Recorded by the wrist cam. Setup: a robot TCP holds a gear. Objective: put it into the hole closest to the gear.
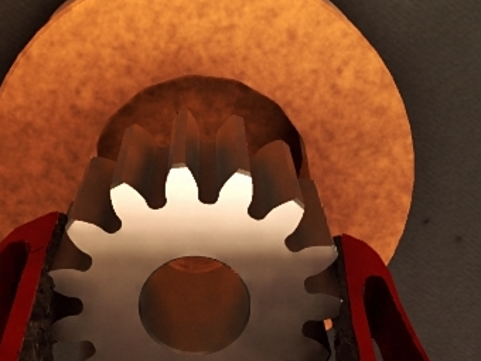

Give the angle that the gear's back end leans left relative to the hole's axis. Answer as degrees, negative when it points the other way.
1
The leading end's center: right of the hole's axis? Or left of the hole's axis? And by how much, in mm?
left, 0.8 mm
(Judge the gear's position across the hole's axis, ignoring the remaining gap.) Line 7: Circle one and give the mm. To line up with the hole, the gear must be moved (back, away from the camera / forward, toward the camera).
Back, away from the camera, 3.4 mm
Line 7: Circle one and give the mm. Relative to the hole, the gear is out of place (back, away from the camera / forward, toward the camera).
Forward, toward the camera, 3.4 mm
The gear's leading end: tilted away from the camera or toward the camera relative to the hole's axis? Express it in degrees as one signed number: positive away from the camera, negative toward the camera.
-1
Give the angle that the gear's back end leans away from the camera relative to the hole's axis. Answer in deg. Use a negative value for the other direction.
1
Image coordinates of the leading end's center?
(196, 231)
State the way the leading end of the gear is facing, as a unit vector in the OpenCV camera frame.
[-0.02, -0.33, 0.94]
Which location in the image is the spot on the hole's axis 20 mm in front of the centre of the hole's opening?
(200, 221)
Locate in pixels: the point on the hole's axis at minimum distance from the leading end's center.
(201, 249)
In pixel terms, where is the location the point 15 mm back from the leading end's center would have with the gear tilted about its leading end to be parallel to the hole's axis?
(196, 270)
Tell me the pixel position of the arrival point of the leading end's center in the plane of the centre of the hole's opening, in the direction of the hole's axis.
(195, 167)
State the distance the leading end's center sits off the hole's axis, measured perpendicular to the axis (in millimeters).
3.5 mm
